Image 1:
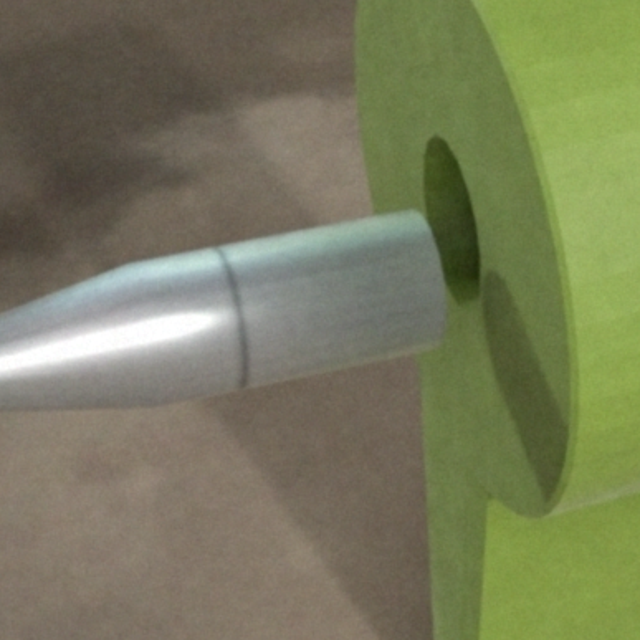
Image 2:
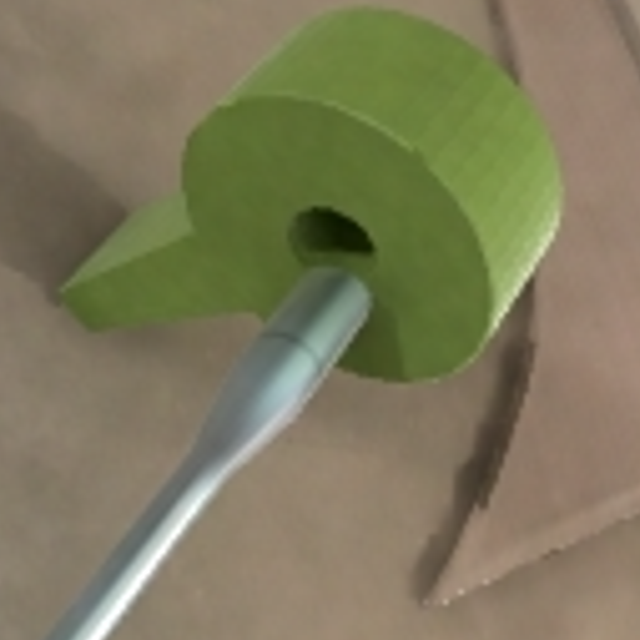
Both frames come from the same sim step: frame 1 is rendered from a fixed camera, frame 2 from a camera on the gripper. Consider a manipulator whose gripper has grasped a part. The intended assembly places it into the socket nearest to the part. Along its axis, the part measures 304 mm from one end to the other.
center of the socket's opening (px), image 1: (451, 223)
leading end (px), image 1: (425, 278)
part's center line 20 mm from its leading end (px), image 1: (237, 320)
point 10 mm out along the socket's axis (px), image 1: (361, 245)
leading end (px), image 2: (335, 294)
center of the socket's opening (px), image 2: (331, 247)
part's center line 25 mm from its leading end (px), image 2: (270, 379)
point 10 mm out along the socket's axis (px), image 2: (305, 278)
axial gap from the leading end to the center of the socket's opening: 0.0054 m
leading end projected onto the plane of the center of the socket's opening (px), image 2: (349, 278)
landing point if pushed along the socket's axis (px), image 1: (475, 266)
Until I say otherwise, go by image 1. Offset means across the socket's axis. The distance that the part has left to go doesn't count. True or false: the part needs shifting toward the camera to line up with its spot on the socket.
False
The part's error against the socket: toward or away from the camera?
Toward
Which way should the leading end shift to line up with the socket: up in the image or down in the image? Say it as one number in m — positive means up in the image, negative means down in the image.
0.0049
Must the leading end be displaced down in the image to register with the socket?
no
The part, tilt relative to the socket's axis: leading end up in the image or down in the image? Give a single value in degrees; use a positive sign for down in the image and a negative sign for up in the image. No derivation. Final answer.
1
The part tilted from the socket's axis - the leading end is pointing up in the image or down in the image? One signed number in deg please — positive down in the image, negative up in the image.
1
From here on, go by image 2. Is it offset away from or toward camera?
Away
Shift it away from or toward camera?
Toward
